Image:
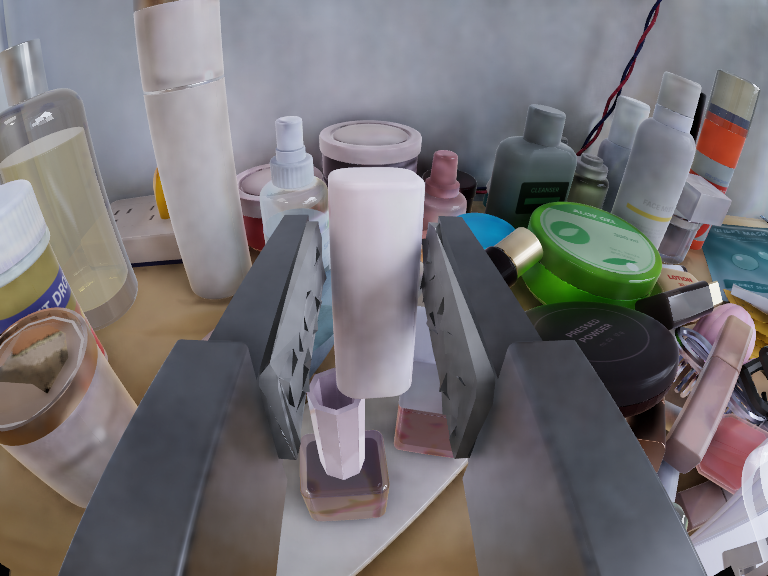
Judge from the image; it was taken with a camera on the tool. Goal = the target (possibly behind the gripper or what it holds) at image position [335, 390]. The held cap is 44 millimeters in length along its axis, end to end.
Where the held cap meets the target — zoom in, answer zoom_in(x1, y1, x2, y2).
zoom_in(170, 170, 540, 540)
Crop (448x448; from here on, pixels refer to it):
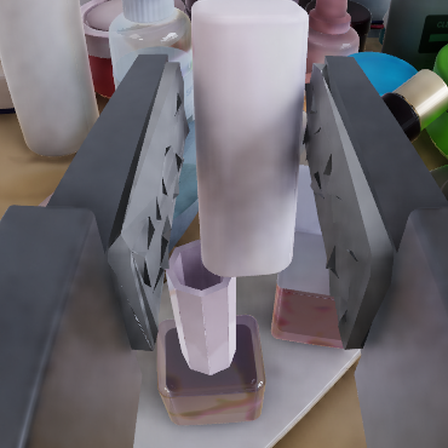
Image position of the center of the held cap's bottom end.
[245, 247]
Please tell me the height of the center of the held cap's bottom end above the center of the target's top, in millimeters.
9.1 mm
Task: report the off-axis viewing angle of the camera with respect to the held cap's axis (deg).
50°
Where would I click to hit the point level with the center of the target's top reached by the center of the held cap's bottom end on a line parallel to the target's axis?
[244, 275]
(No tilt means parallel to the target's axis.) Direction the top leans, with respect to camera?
Away from the camera.
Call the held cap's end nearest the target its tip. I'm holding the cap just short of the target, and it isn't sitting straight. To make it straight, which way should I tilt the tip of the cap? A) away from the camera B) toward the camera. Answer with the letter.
A
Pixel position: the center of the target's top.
[200, 266]
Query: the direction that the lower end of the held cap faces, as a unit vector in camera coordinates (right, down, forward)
[-0.02, 0.89, 0.45]
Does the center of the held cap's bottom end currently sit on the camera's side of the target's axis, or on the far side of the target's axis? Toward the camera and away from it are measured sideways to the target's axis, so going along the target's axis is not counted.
Camera's side
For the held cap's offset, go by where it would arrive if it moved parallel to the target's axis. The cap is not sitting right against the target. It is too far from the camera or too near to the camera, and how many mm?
Too near to the camera, by 2.3 mm.
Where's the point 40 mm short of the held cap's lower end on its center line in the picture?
[247, 28]
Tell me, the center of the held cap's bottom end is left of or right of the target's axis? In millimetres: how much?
Right, 8.7 mm
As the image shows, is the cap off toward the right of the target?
Yes
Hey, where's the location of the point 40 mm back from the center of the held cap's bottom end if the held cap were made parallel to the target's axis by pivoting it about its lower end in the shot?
[251, 50]
